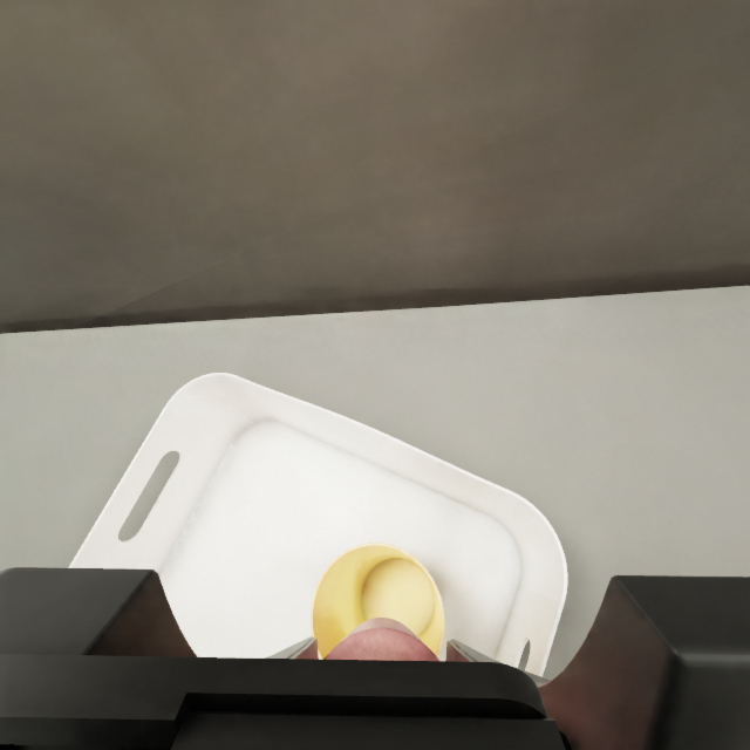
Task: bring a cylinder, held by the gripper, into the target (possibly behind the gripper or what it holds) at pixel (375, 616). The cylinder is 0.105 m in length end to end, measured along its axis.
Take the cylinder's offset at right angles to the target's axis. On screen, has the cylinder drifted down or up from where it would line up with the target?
Down

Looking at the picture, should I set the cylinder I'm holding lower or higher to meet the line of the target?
higher

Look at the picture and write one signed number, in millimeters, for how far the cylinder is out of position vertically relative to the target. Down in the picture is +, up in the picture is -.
+19.4 mm

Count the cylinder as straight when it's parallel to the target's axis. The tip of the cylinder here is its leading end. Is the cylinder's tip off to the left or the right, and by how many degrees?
The left, 11°

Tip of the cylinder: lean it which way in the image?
Right

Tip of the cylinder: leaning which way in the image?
Left

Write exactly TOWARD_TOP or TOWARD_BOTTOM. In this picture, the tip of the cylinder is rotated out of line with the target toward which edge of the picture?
TOWARD_BOTTOM

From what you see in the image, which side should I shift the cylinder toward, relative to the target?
The left

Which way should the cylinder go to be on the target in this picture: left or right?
left

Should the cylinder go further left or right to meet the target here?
left
